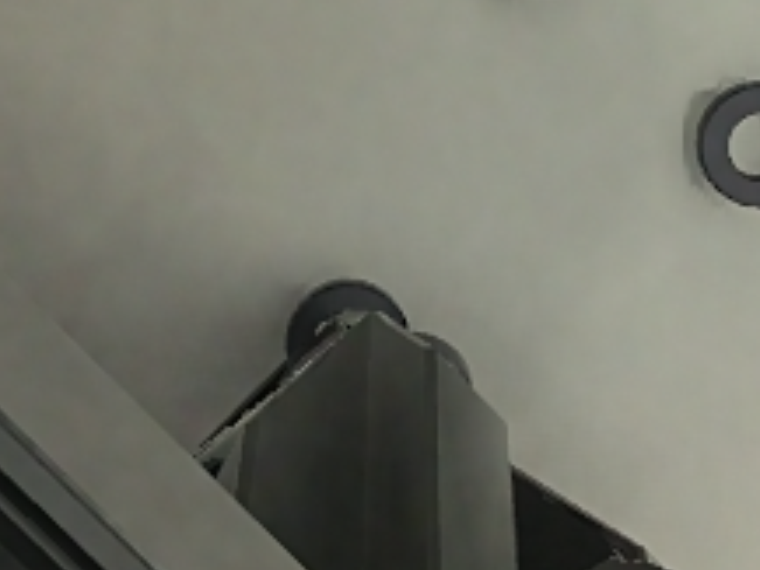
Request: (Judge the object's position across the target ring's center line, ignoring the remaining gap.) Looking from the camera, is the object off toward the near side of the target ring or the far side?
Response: Far side
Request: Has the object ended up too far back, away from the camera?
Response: Yes
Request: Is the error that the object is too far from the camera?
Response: Yes
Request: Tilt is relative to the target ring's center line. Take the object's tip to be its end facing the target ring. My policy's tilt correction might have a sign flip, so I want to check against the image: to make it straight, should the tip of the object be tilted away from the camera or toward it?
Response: The tip should be tilted away from the camera.
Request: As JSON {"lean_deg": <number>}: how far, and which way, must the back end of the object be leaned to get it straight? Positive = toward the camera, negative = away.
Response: {"lean_deg": 12}
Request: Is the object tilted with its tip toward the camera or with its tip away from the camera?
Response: It's tilted 12° with its tip toward the camera.
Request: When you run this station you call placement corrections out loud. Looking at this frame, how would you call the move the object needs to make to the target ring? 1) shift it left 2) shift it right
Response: 1
